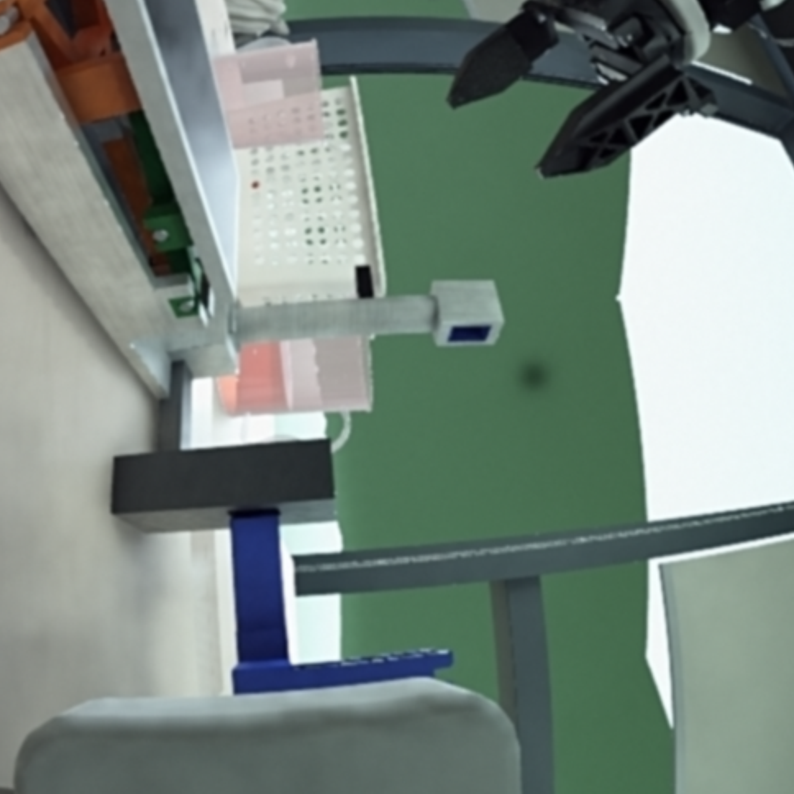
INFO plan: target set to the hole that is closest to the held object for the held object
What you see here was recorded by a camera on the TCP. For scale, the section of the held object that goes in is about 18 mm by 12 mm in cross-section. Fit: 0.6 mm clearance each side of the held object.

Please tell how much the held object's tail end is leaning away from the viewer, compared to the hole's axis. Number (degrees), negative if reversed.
1

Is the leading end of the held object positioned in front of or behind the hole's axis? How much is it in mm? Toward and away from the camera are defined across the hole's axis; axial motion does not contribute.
Can't tell exactly from this view: somewhere between 6 mm in front and 5 mm behind. I'd look again from closer, or from another side.

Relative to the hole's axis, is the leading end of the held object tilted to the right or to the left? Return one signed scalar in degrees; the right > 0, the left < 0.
-1

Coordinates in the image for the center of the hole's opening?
(254, 513)

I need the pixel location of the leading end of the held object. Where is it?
(254, 518)

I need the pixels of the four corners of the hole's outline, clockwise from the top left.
(225, 511), (277, 507), (281, 515), (232, 519)

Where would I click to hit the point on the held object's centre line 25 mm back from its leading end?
(258, 585)

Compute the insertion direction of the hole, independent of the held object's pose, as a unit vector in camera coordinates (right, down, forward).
[-0.06, -0.96, 0.29]

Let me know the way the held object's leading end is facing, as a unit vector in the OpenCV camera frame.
[-0.08, -0.96, 0.26]

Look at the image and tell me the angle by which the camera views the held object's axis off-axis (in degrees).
78

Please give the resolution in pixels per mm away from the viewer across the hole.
0.6

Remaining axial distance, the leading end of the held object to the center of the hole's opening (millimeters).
2 mm

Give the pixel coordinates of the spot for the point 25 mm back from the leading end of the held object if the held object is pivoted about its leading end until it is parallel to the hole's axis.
(257, 585)
